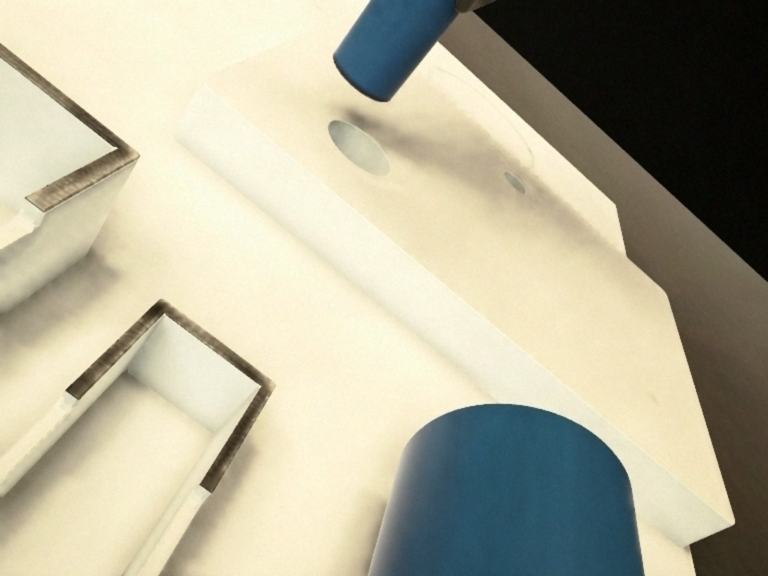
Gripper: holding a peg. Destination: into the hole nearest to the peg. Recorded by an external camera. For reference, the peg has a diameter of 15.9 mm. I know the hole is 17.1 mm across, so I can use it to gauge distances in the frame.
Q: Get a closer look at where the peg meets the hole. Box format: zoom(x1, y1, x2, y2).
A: zoom(200, 0, 500, 300)
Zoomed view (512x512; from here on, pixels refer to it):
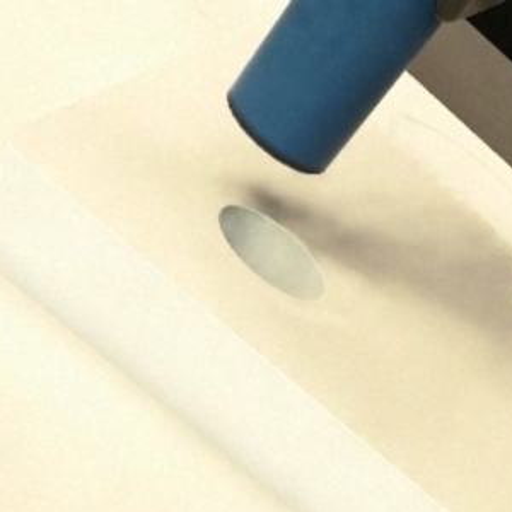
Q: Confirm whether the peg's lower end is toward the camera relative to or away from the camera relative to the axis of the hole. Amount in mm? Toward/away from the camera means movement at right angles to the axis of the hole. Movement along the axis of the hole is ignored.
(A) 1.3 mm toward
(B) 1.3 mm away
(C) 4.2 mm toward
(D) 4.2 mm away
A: D
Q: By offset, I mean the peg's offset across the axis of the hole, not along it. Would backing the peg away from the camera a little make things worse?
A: Yes
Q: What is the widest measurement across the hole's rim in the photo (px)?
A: 131 px
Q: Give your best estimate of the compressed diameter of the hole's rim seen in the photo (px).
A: 52 px
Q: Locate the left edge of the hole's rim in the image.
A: x=222, y=208
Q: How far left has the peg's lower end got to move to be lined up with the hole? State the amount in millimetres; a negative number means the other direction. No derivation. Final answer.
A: -9.1
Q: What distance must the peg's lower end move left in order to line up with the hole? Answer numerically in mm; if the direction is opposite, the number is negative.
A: -9.1
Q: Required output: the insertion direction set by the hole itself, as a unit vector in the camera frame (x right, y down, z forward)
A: [-0.60, 0.60, 0.53]
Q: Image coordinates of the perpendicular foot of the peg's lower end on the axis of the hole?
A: x=323, y=189
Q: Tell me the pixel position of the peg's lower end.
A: x=275, y=133
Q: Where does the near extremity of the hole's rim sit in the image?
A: x=258, y=274
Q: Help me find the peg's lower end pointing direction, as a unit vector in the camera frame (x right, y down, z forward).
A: [-0.60, 0.59, 0.54]
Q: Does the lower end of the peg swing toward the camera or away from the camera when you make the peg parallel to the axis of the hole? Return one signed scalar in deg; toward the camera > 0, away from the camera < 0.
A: 1
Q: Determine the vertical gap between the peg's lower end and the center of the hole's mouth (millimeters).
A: 11.0 mm
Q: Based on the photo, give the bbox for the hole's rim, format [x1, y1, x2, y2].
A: [219, 205, 325, 298]
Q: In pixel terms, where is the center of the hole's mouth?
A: x=273, y=251
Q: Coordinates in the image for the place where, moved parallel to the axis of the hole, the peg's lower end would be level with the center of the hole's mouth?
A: x=228, y=197
